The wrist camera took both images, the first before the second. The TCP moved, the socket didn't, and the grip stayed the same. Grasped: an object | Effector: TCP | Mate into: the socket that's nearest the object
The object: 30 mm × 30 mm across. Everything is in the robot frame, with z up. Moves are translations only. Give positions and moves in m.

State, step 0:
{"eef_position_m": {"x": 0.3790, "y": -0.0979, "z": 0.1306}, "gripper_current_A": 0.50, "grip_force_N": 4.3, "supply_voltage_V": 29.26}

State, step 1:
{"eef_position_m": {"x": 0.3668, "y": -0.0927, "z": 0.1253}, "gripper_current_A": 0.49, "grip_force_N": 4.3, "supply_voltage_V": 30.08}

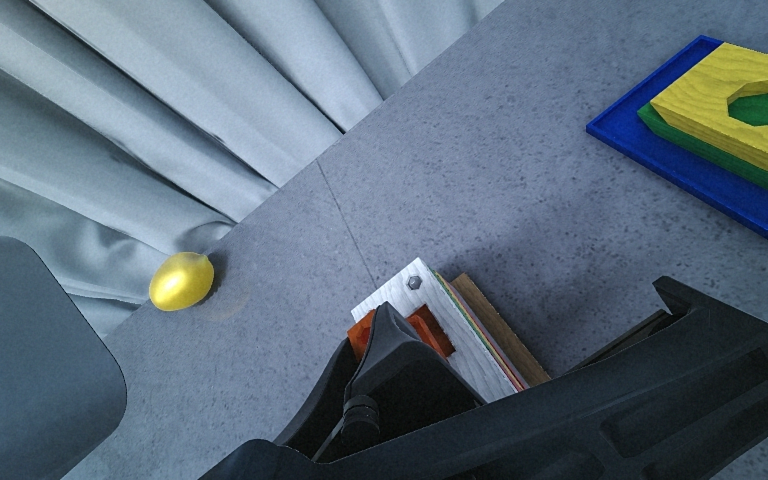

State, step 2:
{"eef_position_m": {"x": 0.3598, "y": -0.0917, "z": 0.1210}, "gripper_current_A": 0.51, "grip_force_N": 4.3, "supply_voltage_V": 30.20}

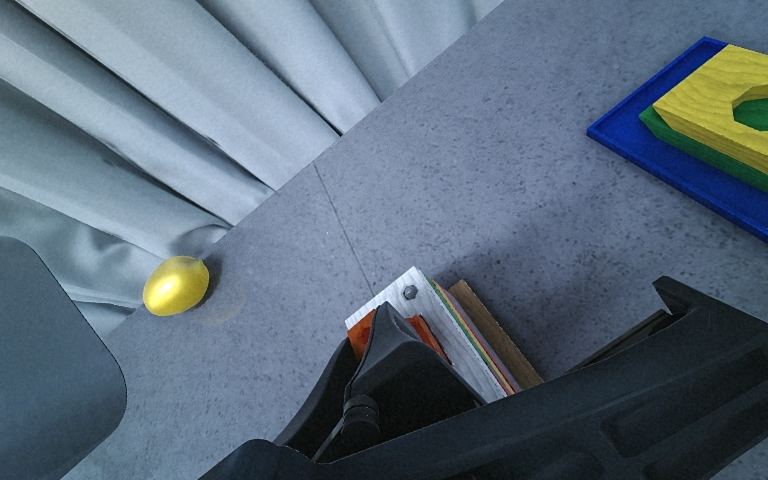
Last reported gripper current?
0.51 A

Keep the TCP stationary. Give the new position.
{"x": 0.3598, "y": -0.0917, "z": 0.1210}
